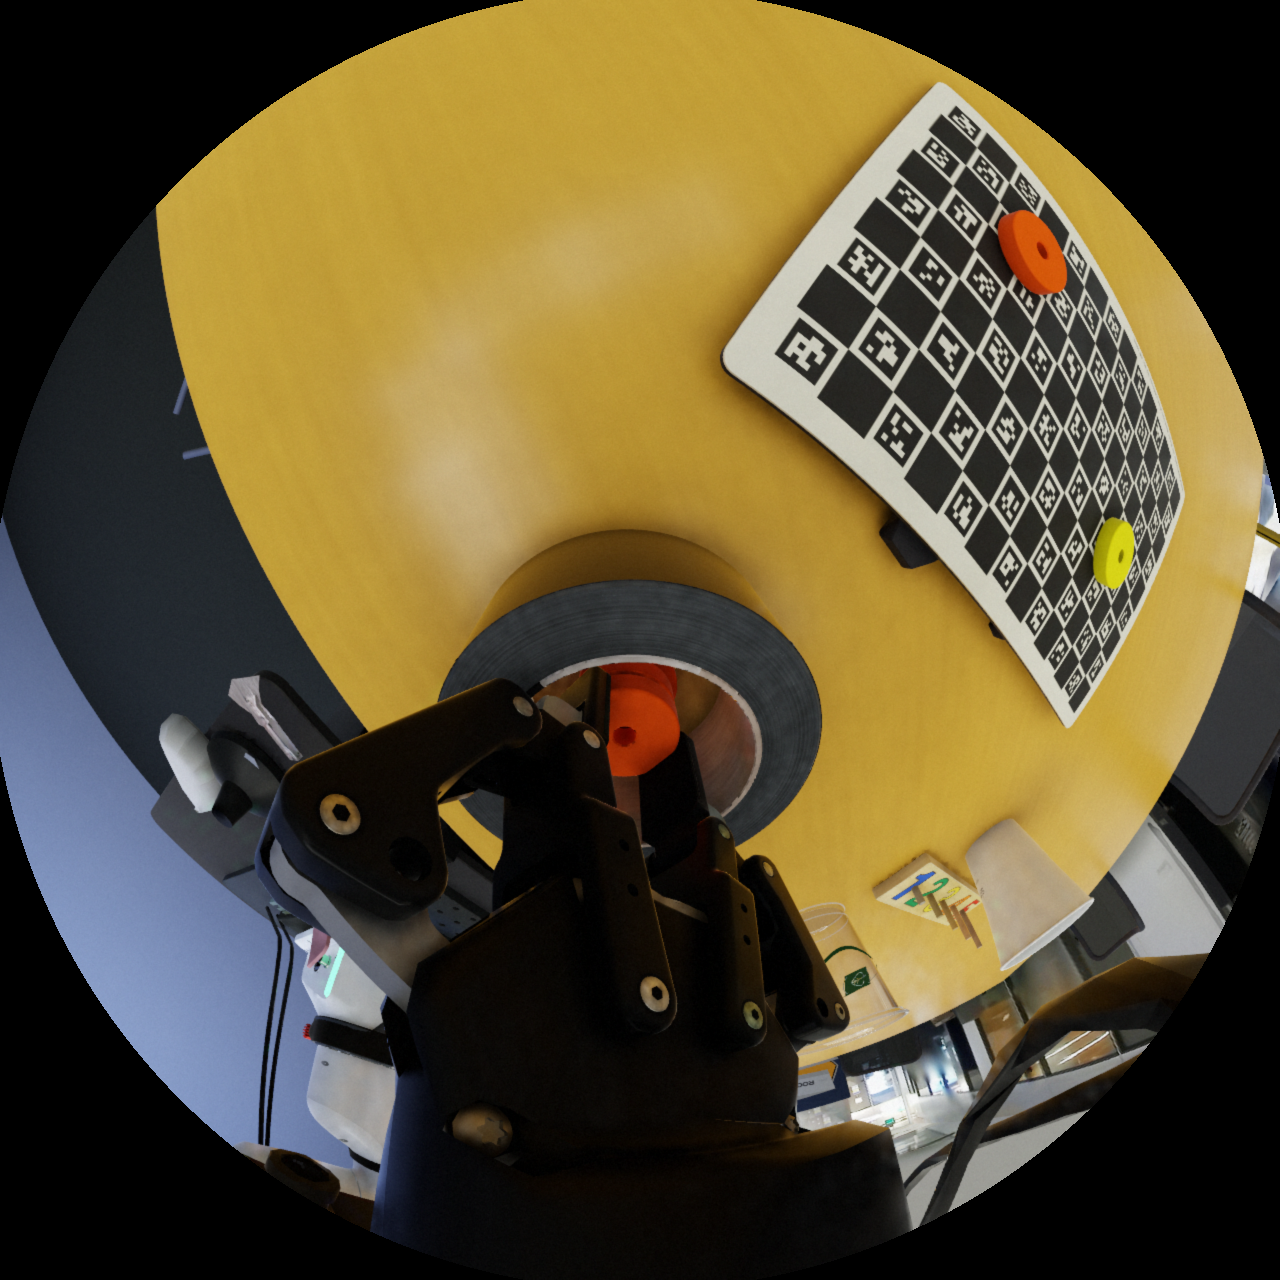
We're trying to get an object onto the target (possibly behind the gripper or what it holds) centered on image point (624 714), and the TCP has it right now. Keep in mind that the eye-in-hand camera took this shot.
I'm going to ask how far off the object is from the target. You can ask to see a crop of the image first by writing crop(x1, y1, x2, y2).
crop(520, 620, 700, 800)
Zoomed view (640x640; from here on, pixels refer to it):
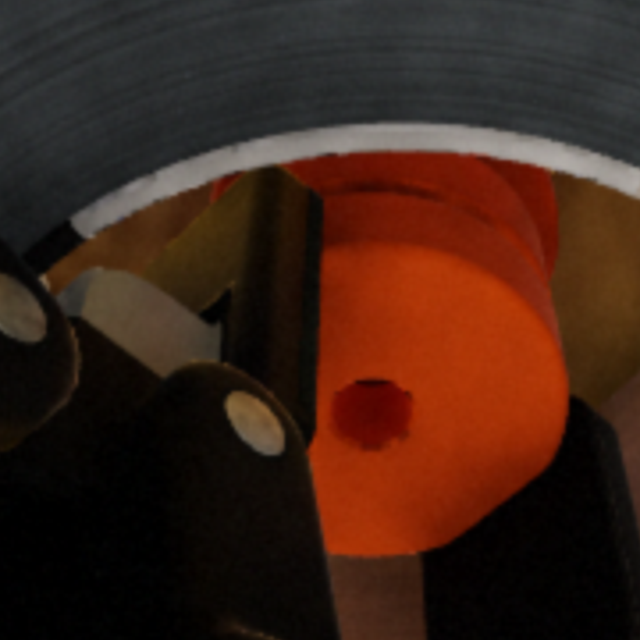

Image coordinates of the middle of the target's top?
[369, 336]

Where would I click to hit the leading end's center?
[371, 351]

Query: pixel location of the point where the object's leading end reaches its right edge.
[558, 345]

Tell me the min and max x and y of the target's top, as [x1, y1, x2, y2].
[184, 179, 554, 471]

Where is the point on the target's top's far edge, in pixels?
[375, 473]

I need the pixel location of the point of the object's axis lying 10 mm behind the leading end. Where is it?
[371, 414]

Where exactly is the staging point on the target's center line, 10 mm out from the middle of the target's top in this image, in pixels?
[372, 401]

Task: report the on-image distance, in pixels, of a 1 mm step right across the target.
10.3

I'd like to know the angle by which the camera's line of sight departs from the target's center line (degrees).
38

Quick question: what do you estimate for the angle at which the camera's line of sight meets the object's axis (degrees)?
35

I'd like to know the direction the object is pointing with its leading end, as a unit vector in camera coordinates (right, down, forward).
[-0.04, -0.42, 0.91]

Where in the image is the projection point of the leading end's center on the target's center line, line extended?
[370, 352]

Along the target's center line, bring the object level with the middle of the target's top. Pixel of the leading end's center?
[370, 335]

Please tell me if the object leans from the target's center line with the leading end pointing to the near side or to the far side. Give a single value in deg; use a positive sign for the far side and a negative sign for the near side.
3

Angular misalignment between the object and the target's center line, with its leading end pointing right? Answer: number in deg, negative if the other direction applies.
1

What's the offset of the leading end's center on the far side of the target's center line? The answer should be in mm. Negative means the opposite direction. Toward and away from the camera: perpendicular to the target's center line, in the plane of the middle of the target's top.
-0.1

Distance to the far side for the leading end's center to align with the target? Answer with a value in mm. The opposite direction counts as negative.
0.1

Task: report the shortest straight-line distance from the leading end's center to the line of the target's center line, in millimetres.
0.1
